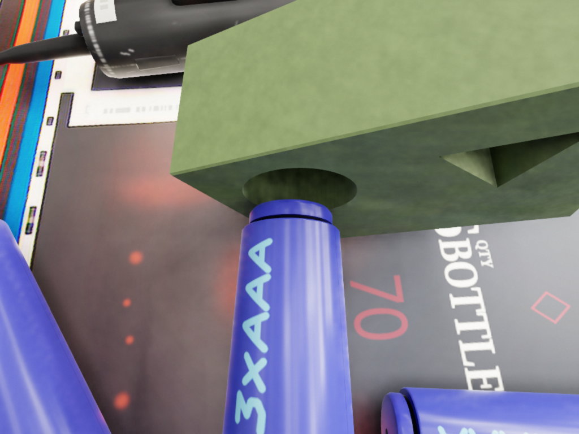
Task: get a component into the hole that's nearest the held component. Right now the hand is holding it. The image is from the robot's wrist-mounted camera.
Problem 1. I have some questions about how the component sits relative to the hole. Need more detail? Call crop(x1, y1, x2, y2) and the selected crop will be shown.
crop(110, 100, 440, 430)
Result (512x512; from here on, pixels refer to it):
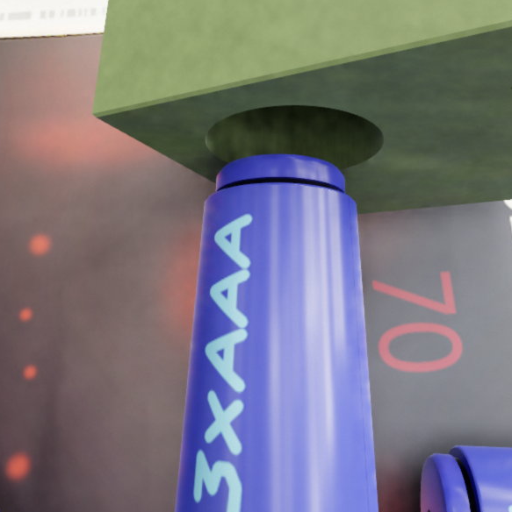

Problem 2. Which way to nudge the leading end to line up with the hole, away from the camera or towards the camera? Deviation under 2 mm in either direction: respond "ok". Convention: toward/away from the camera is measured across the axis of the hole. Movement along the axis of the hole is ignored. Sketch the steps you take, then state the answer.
Leading end at (280, 170), hole at (294, 145)
Gap along the axis ≈ 2.5 mm
Pushed straight in, it lands at (280, 160)
Its miss has a component of 14.8 px away from the camera
Scale that way ≈ 1.73 px/mm
Offset = 14.8 / 1.73 = 8.6 mm
Answer: Towards
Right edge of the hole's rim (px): (382, 146)
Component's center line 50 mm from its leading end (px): (277, 421)
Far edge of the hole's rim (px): (292, 174)
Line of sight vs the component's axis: 71°
